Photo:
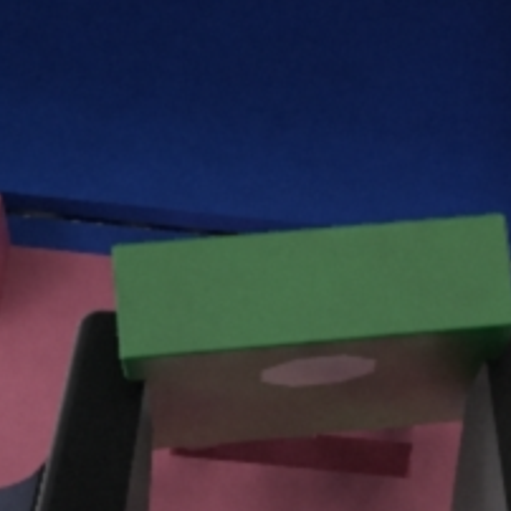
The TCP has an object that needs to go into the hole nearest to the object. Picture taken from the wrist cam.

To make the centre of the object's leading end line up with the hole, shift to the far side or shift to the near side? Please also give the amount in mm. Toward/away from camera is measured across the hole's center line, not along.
near side, 1.6 mm
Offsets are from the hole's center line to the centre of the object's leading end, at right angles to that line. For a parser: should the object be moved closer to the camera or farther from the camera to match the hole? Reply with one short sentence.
It should be moved closer to the camera.
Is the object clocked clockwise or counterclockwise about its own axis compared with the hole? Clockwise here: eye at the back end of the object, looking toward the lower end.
counterclockwise
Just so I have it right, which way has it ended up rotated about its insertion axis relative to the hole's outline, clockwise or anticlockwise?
Anticlockwise
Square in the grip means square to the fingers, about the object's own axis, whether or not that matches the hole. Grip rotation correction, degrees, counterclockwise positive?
-9°
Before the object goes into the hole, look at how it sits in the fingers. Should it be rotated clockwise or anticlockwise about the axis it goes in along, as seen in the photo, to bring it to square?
It should be rotated clockwise.
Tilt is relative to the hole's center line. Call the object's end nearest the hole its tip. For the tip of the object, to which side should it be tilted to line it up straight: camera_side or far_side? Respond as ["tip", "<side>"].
["tip", "camera_side"]
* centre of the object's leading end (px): [298, 433]
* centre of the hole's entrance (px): [292, 449]
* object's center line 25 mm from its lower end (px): [305, 376]
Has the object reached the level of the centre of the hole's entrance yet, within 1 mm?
yes
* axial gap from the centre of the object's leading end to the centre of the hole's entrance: 0.5 mm
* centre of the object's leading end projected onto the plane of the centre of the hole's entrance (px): [298, 435]
